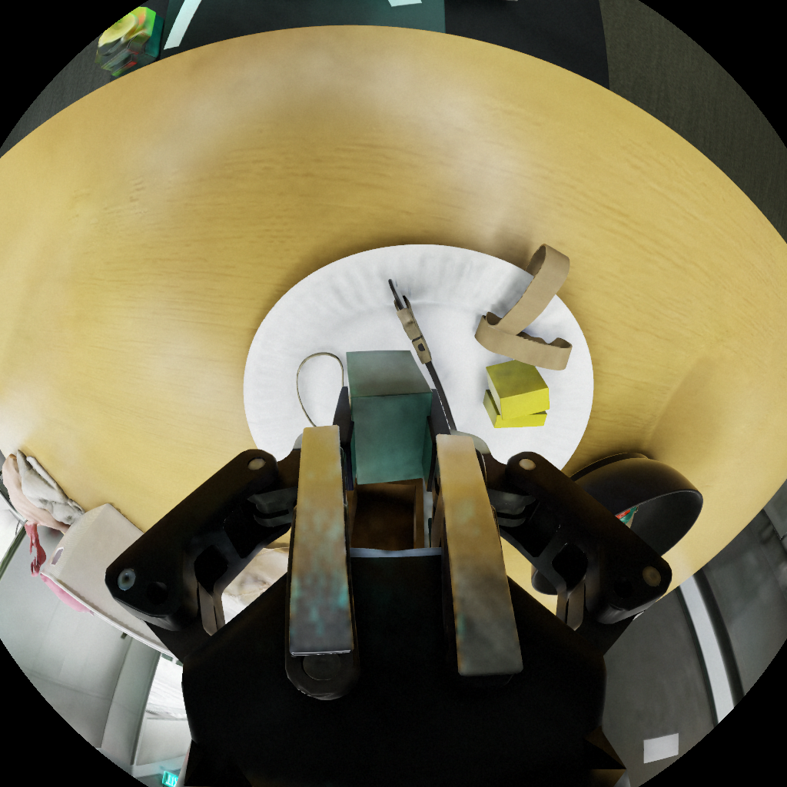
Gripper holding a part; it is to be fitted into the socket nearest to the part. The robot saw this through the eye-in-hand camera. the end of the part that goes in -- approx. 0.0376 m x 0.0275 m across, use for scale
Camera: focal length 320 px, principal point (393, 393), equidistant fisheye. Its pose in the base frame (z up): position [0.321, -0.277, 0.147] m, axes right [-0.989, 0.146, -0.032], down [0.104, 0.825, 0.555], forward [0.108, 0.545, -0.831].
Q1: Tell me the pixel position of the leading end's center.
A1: (384, 453)
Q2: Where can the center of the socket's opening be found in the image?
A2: (382, 517)
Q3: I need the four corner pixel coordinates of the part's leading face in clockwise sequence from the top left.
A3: (350, 430), (406, 426), (424, 479), (356, 486)
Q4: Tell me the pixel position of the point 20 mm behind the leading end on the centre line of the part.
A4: (384, 414)
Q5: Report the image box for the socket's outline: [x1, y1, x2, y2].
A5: [343, 481, 416, 557]
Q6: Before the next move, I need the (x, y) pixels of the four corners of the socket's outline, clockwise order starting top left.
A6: (355, 481), (415, 484), (416, 557), (343, 553)
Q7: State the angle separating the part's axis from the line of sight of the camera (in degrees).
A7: 50°
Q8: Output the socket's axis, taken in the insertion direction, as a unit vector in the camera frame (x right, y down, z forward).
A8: [-0.02, 0.83, 0.56]
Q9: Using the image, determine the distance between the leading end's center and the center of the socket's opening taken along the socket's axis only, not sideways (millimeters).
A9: 16.5 mm
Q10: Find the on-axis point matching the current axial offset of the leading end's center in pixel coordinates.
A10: (382, 493)
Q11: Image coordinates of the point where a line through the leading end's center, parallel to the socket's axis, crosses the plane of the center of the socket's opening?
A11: (384, 478)
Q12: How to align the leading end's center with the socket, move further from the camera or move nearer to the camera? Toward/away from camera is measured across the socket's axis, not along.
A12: Nearer
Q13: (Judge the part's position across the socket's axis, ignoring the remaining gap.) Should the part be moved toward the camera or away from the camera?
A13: toward the camera
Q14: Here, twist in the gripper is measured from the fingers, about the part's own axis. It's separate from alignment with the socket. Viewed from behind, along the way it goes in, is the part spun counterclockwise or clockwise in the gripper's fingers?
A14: counterclockwise
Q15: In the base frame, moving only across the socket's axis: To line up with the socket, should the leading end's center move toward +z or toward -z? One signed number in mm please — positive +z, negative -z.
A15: +22.5
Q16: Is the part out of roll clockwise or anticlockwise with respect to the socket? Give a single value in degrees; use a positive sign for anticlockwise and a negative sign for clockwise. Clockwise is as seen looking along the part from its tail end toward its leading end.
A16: +12
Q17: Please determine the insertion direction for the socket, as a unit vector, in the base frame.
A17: [0.16, 0.99, 0.00]
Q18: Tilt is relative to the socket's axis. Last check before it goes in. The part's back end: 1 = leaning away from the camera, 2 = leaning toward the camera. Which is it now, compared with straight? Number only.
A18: 1
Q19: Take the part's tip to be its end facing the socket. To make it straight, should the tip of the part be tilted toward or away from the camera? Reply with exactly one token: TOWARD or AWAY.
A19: AWAY
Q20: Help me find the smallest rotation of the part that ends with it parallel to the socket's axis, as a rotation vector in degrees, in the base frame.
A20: [-4, 1, 0]
